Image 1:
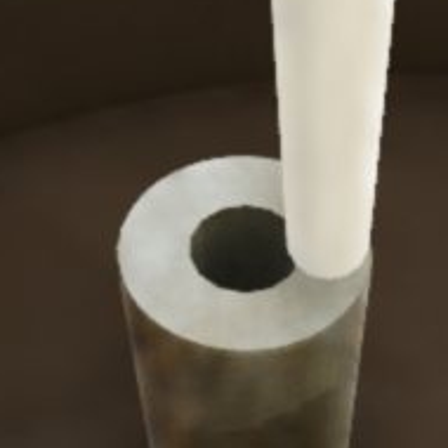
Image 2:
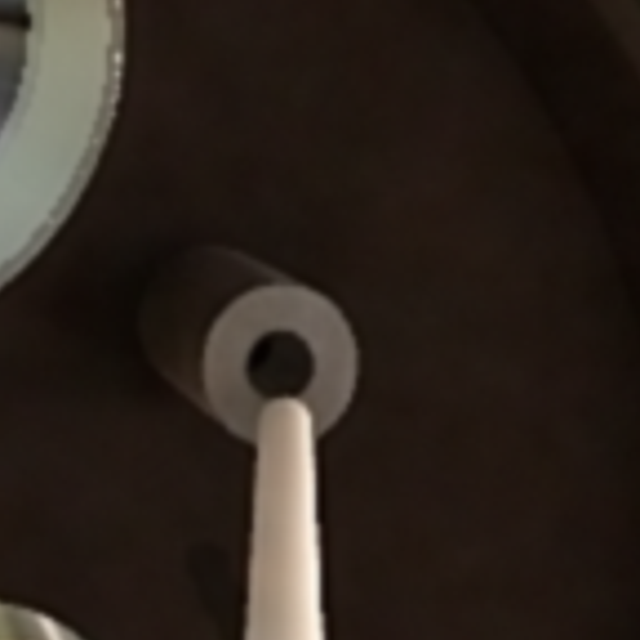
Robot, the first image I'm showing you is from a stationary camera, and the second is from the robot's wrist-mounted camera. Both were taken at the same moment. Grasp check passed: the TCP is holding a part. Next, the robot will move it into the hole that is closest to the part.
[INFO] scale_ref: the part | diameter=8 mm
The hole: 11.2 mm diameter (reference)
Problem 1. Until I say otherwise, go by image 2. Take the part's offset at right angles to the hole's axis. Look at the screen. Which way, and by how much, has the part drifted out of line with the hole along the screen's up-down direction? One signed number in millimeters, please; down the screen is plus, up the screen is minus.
+8.2 mm
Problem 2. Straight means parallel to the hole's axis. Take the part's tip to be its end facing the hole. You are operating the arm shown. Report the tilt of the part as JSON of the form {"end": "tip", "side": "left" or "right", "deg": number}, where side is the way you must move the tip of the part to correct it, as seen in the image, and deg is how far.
{"end": "tip", "side": "left", "deg": 15.4}
